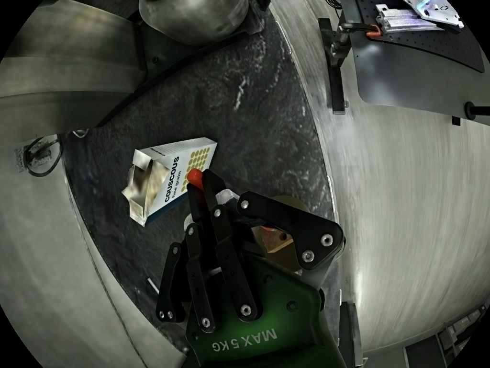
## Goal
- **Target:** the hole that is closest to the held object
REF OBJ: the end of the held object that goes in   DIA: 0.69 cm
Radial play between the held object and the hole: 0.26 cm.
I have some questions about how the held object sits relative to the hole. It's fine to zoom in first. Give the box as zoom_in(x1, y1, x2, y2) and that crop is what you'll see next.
zoom_in(230, 180, 330, 280)
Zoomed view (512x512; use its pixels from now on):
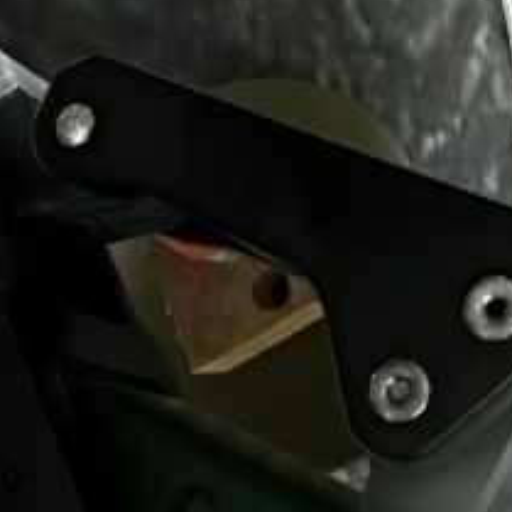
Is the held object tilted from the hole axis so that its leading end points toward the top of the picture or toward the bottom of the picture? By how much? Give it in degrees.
Down, 11.3°
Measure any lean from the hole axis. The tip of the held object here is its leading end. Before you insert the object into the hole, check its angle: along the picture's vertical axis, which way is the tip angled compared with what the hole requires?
Down
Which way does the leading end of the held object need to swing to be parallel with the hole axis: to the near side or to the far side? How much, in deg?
Unclear from this view: probably between 23.0° to the near side and 7.0° to the far side. I'd look again from closer, or from another side.
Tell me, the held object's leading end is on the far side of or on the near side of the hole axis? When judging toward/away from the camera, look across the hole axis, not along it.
Near side
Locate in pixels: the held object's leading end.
(239,260)
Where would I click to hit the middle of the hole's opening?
(270,289)
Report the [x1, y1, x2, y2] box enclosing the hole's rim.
[251, 268, 289, 310]
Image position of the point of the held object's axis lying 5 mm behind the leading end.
(231,255)
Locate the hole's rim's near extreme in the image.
(289,292)
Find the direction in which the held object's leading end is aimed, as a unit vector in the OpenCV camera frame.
[0.55, 0.46, 0.69]
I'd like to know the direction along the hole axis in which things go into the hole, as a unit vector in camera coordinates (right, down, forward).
[0.62, 0.28, 0.73]
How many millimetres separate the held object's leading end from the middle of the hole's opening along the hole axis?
29 mm
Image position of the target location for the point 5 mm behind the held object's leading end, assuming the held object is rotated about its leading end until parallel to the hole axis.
(229,259)
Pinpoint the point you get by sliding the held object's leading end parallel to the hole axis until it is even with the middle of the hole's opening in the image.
(288,268)
